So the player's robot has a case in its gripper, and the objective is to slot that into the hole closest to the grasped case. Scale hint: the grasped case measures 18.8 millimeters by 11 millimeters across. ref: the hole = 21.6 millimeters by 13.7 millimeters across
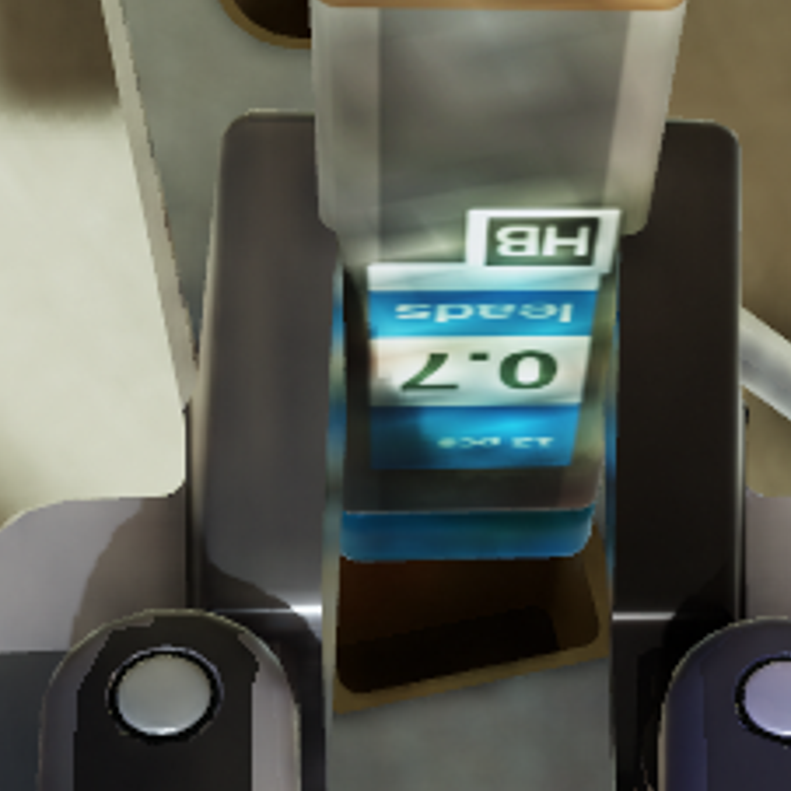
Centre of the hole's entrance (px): (456, 593)
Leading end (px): (460, 499)
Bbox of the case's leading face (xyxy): [333, 432, 588, 569]
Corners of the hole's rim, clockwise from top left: (308, 544), (564, 494), (605, 642), (342, 698)
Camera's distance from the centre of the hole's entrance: 21.5 cm
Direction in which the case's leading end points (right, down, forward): [-0.14, 0.46, 0.88]
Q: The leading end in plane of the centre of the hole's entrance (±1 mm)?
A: No
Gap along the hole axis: 20.8 mm
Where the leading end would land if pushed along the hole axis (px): (451, 610)
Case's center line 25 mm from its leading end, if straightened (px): (473, 334)
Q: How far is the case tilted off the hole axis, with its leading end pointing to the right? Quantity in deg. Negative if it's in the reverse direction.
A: 0
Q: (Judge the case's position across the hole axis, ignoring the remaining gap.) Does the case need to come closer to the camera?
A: No.
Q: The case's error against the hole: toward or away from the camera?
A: Toward
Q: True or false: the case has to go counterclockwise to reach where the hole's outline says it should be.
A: True.
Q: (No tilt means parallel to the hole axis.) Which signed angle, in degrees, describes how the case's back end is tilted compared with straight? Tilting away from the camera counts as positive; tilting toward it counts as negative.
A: -2°
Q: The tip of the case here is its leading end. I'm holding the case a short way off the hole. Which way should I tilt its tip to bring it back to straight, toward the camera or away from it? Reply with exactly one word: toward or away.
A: toward
